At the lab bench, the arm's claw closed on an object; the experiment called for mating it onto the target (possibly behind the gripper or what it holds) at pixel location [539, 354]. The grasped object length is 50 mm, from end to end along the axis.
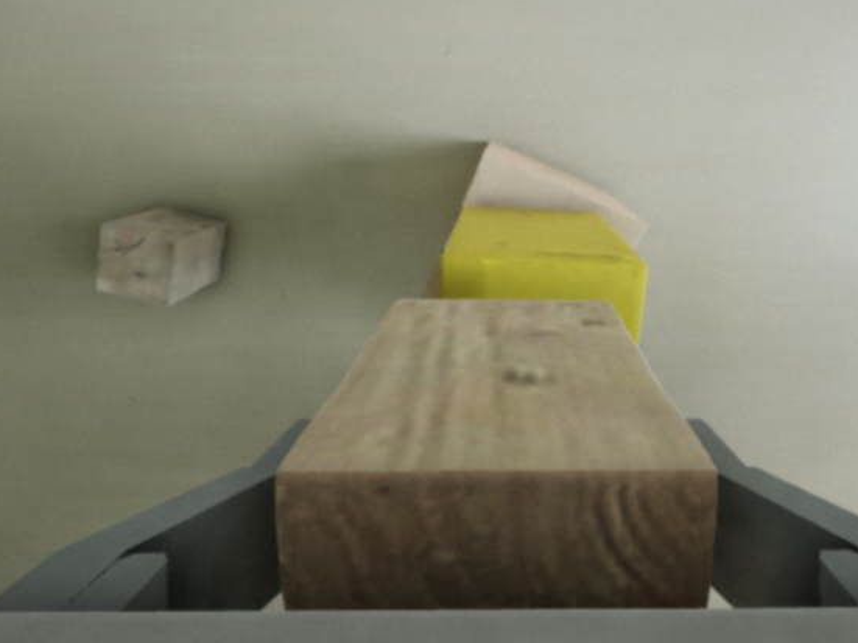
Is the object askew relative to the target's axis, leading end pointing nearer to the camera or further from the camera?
Further

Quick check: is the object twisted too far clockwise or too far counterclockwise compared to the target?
counterclockwise

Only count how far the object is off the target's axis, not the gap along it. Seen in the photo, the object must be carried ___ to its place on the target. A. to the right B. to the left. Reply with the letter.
A

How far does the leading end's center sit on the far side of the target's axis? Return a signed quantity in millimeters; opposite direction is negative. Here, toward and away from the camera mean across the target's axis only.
-3.5

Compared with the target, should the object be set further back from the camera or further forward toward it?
Further back

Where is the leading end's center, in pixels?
(502, 396)

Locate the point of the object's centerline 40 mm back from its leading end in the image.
(498, 570)

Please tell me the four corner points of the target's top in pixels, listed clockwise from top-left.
(439, 255), (650, 264), (627, 442), (436, 436)

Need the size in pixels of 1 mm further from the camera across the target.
3.0

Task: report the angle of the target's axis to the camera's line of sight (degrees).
33.6°

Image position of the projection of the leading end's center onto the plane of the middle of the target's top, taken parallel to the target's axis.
(503, 345)
